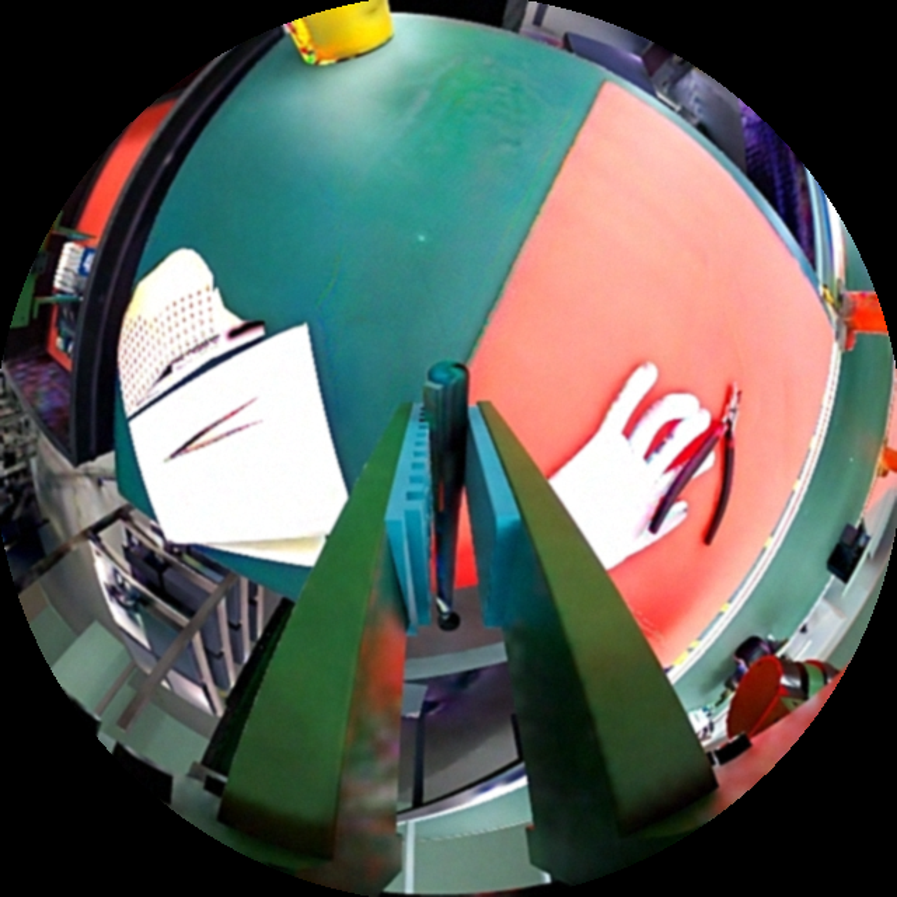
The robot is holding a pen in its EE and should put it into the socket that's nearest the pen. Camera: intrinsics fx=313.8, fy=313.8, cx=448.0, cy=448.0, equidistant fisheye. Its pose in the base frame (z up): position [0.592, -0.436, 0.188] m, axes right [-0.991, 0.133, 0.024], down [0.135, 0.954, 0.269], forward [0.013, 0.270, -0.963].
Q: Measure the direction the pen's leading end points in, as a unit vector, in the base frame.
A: [0.12, 0.90, -0.42]
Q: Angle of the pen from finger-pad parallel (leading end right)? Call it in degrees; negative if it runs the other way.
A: -1
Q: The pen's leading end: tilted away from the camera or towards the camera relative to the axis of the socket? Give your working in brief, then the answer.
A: Leading end at (445, 618)
50 mm back along its center line: (445, 580)
If it were straight, that would be at (443, 567)
The difference has a component of 12.6 px towards the camera
At about 1.97 px/mm, that's 12.6 / 1.97 = 6.4 mm
Its rear end leans asin(6.4 / 50) = 7° that way, so its leading end points away from the camera
Answer: away
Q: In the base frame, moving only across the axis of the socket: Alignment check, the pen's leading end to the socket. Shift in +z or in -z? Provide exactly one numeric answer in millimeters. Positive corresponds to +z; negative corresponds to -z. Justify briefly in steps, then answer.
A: Move right ≈ 1.9 mm, along [-0.99, 0.12, 0.00]
Move away from the camera ≈ 0.1 mm, along [-0.04, -0.30, -0.95]
z: 1.9 × 0.0 + 0.1 × -0.95 = -0.1 mm
Answer: -0.1
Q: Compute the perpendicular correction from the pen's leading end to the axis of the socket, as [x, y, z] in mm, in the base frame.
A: [-1.9, 0.2, -0.1]
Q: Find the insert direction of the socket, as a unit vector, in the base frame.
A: [0.11, 0.95, -0.30]
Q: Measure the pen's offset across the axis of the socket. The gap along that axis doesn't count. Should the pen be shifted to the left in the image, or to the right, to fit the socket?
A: It should be shifted to the right.
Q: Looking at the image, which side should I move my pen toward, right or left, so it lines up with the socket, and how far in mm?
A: Right, 1.9 mm
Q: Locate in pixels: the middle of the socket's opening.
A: (448, 620)
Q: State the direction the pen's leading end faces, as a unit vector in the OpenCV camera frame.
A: [-0.01, 0.76, 0.65]
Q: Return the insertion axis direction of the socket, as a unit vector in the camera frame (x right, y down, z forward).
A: [0.01, 0.84, 0.55]
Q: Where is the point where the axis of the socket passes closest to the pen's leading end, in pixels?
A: (448, 617)
